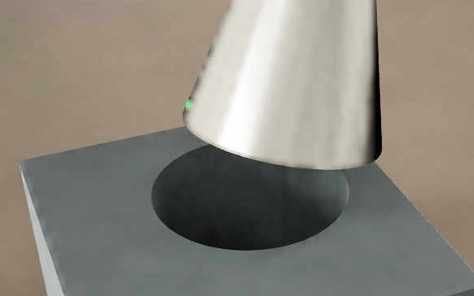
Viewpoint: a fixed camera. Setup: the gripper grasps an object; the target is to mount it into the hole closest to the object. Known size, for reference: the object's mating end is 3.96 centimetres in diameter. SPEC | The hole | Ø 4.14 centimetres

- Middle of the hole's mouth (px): [250, 189]
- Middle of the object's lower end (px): [282, 132]
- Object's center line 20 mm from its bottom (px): [300, 31]
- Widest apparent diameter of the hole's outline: 197 px
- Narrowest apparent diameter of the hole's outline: 111 px
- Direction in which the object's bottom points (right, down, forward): [-0.17, 0.89, 0.42]
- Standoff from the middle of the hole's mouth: 16 mm
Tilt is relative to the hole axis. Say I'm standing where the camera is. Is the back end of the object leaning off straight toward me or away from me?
Away
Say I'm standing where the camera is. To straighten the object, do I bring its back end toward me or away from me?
Toward
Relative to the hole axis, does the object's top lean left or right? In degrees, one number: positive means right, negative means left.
+11
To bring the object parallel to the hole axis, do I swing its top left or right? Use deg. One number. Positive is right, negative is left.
-11
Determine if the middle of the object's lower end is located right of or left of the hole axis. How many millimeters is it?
Right, 7 mm
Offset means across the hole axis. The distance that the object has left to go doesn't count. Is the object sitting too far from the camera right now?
No
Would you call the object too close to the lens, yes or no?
Yes
